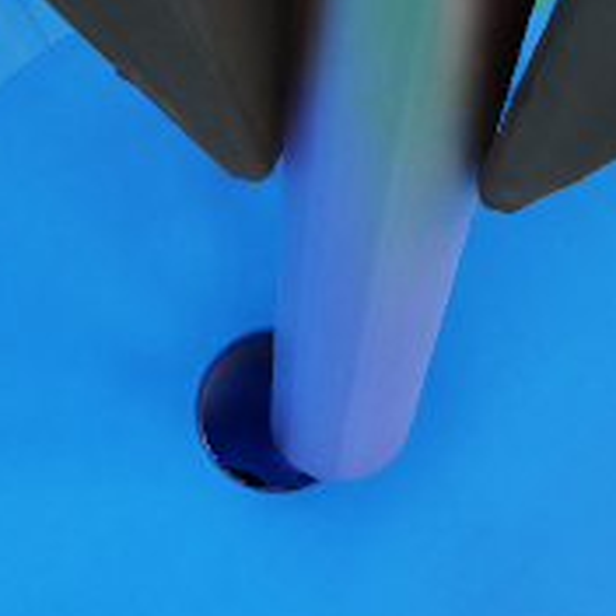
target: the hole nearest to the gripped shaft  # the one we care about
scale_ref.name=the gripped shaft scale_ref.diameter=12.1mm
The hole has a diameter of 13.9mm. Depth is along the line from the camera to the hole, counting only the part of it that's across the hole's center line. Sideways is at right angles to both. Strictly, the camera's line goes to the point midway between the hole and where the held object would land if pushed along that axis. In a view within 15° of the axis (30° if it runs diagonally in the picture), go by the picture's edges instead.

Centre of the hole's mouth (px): (277, 410)
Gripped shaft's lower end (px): (339, 420)
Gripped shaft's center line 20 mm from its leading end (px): (365, 263)
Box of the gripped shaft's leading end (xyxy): [270, 359, 409, 483]
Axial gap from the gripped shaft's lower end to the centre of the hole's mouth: 3.0 mm
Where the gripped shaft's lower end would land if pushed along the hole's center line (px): (332, 430)
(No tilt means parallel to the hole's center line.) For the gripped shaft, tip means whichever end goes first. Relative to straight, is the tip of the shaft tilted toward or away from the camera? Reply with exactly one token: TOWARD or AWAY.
TOWARD
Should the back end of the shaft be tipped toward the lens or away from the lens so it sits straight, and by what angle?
Toward the lens, 9°
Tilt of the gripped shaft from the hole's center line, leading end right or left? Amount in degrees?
12 degrees right
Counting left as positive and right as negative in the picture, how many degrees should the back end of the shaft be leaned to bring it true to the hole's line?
-12°
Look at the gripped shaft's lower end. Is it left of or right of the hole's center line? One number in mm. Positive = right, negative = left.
5.3
